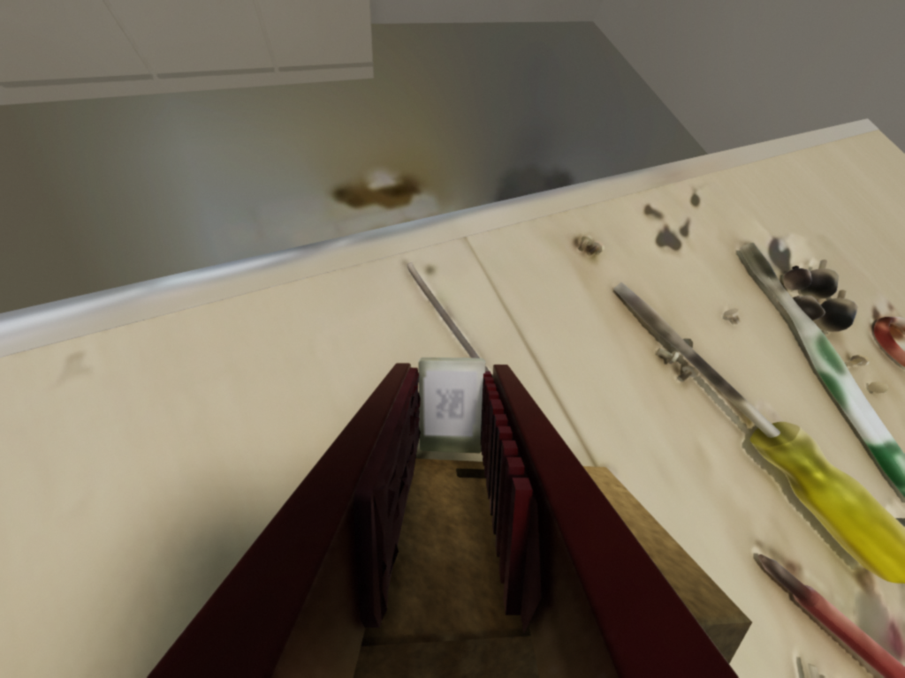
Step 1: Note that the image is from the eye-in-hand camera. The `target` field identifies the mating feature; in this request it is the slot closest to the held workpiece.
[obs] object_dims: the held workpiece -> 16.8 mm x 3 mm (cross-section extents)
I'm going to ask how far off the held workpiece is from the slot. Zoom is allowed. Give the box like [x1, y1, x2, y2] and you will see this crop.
[320, 280, 570, 530]
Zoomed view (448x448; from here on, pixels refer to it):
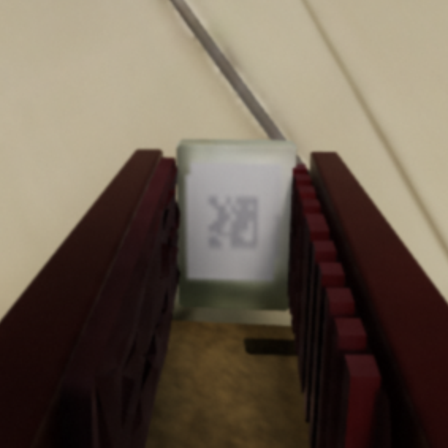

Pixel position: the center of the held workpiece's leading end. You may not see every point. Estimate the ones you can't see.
(234, 305)

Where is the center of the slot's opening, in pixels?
(298, 347)

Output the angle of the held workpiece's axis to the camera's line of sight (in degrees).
56 degrees

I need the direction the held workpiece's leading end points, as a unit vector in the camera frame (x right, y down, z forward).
[-0.02, 0.97, 0.22]

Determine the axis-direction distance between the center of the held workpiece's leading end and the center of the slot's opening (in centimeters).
0.77 cm

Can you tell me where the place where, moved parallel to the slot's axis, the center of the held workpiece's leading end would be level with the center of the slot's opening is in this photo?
(226, 348)

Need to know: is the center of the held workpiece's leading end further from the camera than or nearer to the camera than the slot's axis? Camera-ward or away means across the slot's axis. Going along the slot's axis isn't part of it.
nearer

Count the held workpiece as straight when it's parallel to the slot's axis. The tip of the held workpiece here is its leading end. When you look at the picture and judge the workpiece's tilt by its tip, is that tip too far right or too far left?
The tip is too far right.

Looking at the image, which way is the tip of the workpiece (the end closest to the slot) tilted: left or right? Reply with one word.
right

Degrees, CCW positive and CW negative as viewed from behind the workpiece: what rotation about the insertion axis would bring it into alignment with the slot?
9°

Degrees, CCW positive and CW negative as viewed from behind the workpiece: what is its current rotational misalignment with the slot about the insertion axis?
-9°

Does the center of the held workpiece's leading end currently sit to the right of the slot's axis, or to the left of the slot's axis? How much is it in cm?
left, 1.09 cm

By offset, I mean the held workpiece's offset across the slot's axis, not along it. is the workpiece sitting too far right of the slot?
no

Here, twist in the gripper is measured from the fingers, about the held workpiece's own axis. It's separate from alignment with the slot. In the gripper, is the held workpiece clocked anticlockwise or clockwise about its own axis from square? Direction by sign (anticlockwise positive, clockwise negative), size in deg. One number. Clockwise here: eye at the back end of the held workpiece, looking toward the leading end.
-1
